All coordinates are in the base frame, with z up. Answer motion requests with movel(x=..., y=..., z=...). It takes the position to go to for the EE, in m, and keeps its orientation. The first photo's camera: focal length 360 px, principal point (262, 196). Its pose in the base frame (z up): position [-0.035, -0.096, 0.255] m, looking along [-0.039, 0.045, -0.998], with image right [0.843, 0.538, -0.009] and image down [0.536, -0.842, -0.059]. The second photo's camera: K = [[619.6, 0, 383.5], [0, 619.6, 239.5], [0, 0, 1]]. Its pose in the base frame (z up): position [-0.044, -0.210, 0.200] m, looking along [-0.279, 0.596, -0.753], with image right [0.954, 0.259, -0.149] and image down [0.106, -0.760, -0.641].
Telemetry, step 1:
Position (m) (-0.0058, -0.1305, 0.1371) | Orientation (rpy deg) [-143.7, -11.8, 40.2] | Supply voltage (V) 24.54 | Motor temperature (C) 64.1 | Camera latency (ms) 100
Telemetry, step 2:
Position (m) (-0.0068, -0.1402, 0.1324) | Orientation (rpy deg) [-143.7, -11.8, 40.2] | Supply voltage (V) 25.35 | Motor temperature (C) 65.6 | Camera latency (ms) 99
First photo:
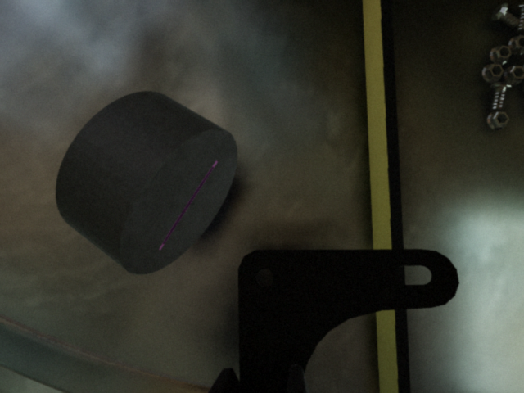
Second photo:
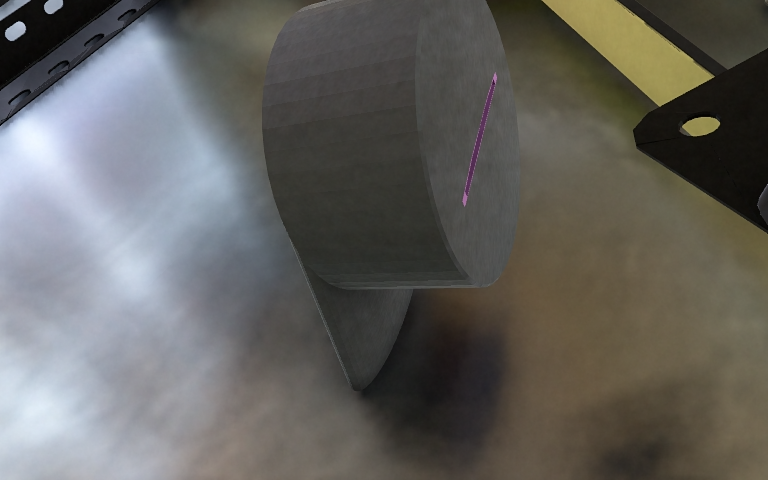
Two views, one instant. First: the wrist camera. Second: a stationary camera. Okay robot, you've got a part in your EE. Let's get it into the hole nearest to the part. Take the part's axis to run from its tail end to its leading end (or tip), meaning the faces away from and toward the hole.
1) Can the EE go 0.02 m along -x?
movel(x=-0.0268, y=-0.1402, z=0.1324)
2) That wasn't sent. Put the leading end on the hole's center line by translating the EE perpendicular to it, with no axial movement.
movel(x=-0.0071, y=-0.1359, z=0.1334)
